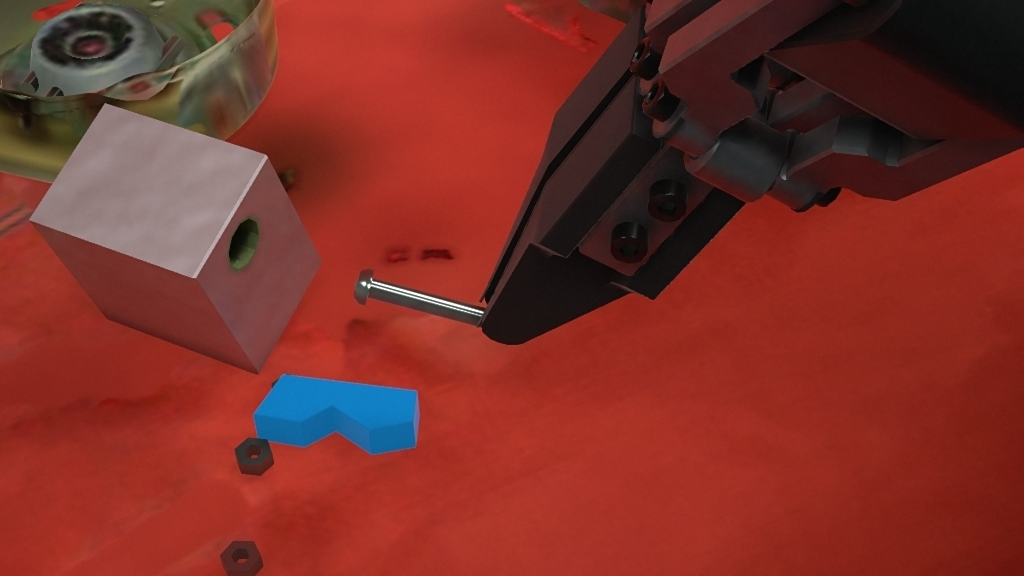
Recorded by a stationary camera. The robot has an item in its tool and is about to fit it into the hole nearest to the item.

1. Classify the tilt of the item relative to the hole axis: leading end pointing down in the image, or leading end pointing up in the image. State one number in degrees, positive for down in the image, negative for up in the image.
+4
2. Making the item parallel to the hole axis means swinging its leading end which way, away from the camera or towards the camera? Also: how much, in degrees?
Away, 25°
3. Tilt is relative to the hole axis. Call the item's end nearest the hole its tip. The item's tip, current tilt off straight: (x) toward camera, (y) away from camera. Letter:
x
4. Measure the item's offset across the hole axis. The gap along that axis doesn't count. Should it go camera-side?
No.
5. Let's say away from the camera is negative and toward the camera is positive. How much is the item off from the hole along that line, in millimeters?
+3.0 mm
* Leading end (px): (355, 284)
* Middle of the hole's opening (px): (243, 243)
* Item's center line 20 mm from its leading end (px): (473, 315)
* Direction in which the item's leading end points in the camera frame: [-0.96, -0.26, -0.09]
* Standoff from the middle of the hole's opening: 23.5 mm
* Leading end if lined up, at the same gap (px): (363, 284)
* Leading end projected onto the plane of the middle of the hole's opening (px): (235, 242)
